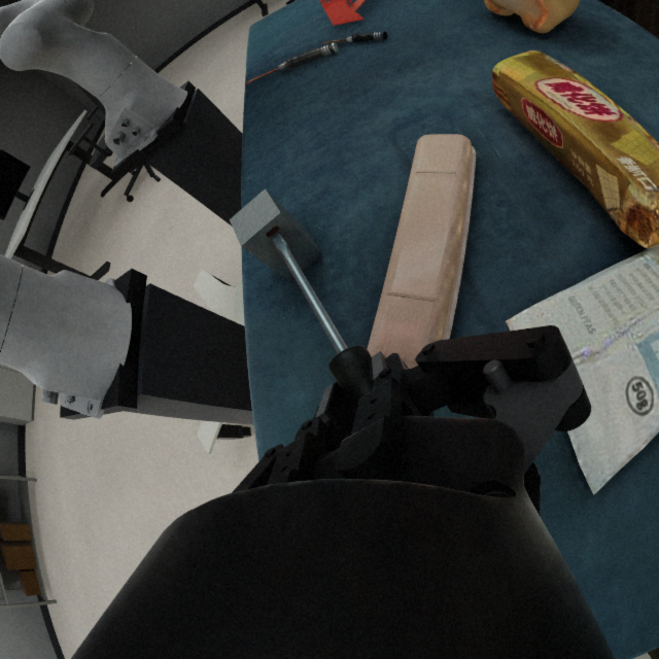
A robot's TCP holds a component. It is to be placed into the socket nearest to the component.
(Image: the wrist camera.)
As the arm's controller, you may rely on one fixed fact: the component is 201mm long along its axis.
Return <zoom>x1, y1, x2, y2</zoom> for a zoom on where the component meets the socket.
<zoom>210, 180, 320, 290</zoom>
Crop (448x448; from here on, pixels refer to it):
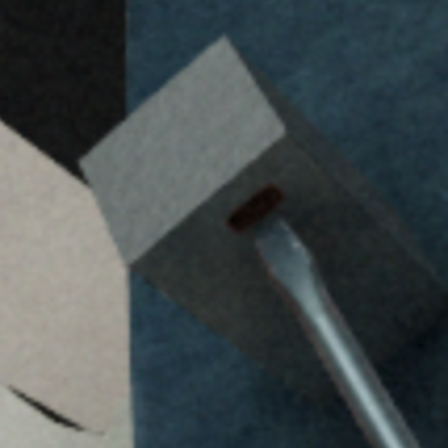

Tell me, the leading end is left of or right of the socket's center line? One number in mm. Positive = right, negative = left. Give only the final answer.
0.2

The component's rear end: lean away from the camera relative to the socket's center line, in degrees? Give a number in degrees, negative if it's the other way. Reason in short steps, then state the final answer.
Leading end at (267, 227)
50 mm back along its center line: (388, 428)
If it were straight, that would be at (384, 433)
The difference has a component of 2.1 px closer to the camera
At about 4.01 px/mm, that's 2.1 / 4.01 = 0.5 mm
Its rear end leans asin(0.5 / 50) = 1° that way, so its leading end points farther from the camera
Answer: -1

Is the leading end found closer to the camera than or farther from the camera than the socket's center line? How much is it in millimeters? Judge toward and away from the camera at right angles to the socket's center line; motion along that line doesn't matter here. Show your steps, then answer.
Leading end at (267, 227), socket at (255, 208)
Gap along the axis ≈ 2.8 mm
Pushed straight in, it lands at (261, 217)
Its miss has a component of 10.6 px farther from the camera
Scale that way ≈ 4.23 px/mm
Offset = 10.6 / 4.23 = 2.5 mm
Answer: Farther, 2.5 mm

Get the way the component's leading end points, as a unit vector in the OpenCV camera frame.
[-0.45, -0.76, 0.47]

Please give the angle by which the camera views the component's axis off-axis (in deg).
43°

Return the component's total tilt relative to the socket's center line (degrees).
1°
